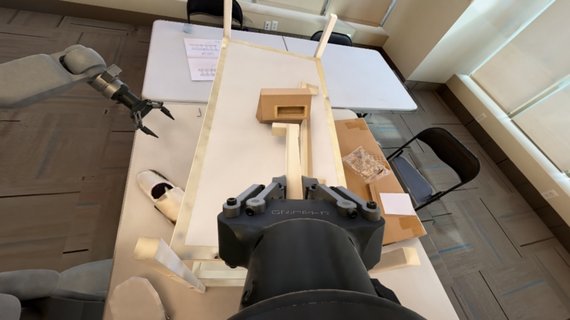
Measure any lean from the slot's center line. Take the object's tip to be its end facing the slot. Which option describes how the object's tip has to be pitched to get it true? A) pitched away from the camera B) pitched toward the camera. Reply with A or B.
B
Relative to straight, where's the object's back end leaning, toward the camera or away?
It's leaning toward the camera.
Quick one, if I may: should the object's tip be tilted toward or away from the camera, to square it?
Toward
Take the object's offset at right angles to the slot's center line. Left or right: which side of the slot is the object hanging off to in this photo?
left
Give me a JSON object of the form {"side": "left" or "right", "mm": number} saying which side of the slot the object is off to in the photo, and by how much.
{"side": "left", "mm": 13}
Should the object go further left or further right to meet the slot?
right
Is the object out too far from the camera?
Yes
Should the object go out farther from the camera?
No
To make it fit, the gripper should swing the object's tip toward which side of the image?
Left
